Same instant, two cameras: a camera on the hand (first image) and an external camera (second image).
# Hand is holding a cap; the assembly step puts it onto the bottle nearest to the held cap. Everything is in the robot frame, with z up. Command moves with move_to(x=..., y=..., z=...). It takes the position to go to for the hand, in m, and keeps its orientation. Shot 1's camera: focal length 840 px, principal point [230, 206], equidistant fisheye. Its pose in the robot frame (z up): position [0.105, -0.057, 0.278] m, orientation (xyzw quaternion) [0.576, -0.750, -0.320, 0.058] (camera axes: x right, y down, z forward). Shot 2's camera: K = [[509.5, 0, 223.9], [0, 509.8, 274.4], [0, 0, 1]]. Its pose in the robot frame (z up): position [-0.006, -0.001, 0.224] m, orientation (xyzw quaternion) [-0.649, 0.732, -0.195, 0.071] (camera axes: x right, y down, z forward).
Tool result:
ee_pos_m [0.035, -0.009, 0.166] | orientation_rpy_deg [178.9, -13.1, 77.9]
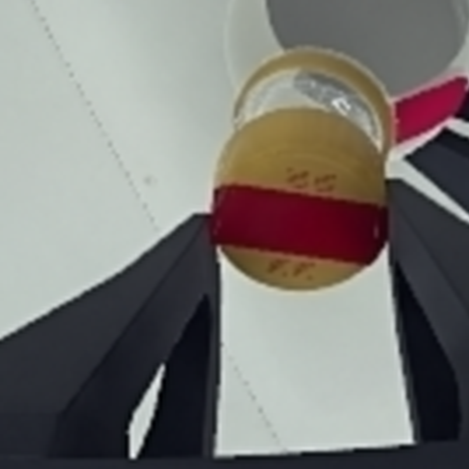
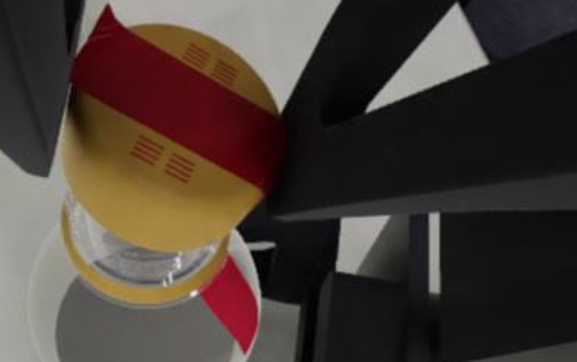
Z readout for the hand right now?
0.166
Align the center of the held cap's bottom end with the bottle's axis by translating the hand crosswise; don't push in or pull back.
move_to(x=0.035, y=-0.007, z=0.166)
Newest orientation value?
[178.9, -13.1, 77.9]
